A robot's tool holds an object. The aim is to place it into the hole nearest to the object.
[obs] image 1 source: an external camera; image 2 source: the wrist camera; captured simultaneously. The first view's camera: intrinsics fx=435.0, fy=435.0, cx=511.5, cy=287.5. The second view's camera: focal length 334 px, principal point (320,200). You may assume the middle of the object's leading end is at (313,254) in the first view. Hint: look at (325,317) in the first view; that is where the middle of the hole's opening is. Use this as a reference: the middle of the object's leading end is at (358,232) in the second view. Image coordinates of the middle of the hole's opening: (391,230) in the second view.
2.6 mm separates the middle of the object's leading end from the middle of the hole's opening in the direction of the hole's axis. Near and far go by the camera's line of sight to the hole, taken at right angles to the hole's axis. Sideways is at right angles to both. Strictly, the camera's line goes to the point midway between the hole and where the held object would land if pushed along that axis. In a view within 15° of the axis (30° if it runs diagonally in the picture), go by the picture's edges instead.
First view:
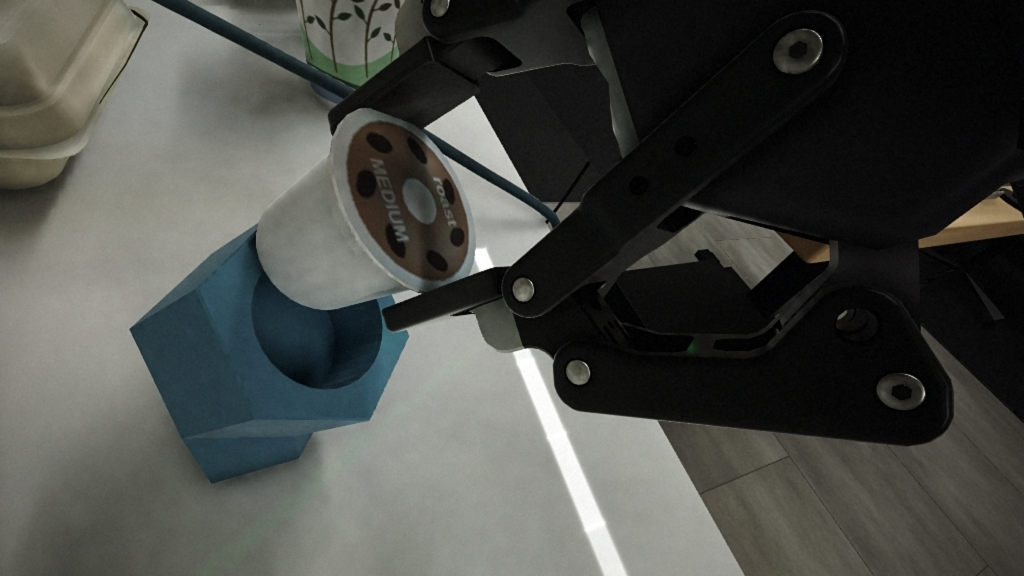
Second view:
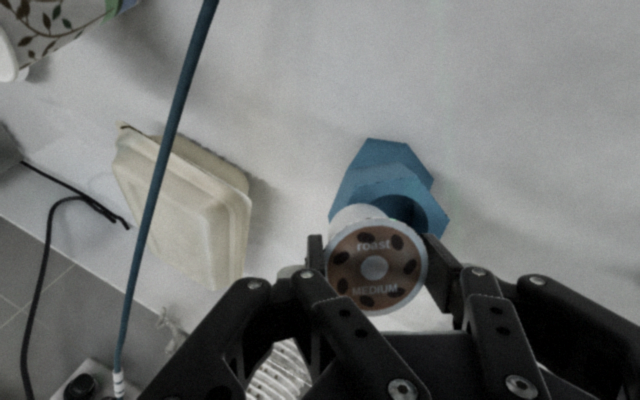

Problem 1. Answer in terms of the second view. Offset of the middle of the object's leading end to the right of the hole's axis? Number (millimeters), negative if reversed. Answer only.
-17.7
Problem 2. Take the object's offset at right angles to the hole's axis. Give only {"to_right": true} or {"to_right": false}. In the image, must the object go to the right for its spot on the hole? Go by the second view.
{"to_right": true}
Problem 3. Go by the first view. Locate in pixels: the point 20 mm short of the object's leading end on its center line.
(356,232)
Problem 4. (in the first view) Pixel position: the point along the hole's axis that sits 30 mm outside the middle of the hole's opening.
(392,289)
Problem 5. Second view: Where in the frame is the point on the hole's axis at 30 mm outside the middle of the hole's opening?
(405,253)
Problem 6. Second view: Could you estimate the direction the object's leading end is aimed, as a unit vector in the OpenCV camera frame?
[-0.05, -0.30, 0.95]
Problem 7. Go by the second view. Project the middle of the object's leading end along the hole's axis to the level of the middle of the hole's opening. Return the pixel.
(358,230)
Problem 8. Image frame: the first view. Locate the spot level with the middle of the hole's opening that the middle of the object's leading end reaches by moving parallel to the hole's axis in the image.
(308,256)
